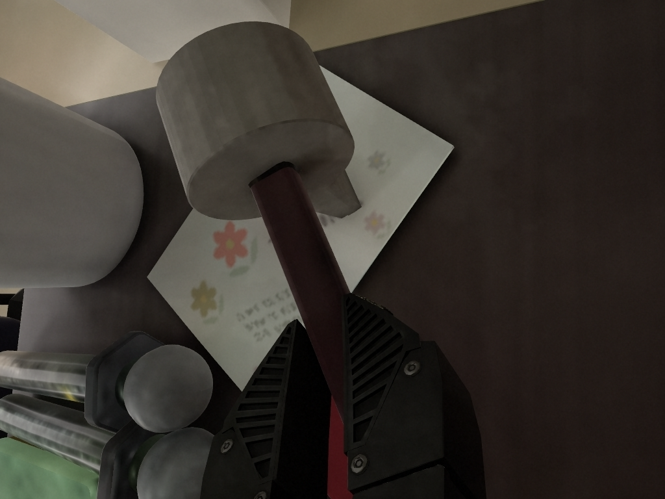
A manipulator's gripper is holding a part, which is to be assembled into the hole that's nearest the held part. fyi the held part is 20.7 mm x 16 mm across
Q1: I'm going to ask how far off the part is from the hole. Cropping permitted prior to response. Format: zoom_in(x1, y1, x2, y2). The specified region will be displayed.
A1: zoom_in(200, 100, 410, 310)
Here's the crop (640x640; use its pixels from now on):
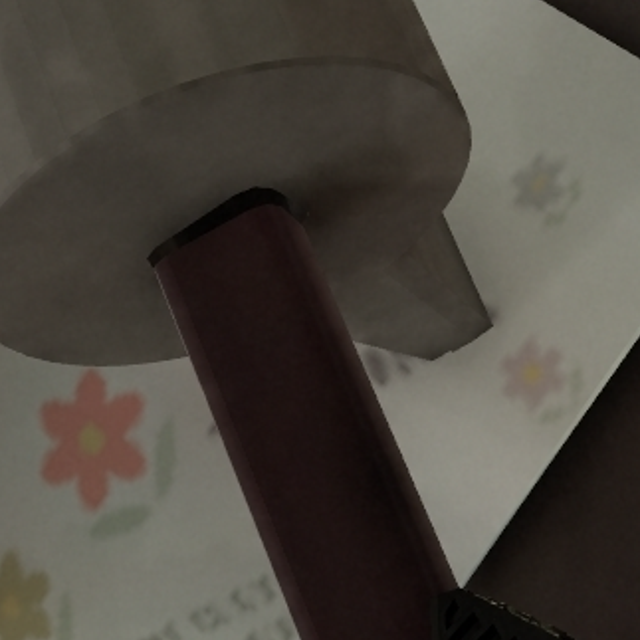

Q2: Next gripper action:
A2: Roll the part 9 degrees anticlockwise, as seen from its rear end. Then slide it straight in.

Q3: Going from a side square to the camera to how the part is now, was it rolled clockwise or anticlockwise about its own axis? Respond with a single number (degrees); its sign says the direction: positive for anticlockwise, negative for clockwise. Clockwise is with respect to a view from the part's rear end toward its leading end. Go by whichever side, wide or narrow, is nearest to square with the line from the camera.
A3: 15
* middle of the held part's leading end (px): (230, 250)
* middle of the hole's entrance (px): (228, 236)
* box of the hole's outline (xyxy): [147, 186, 307, 281]
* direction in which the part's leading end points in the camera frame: [-0.38, -0.89, 0.25]
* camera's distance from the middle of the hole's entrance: 19.2 cm
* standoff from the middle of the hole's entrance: 2 mm
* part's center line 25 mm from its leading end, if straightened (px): (290, 401)
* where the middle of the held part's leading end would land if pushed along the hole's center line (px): (225, 237)
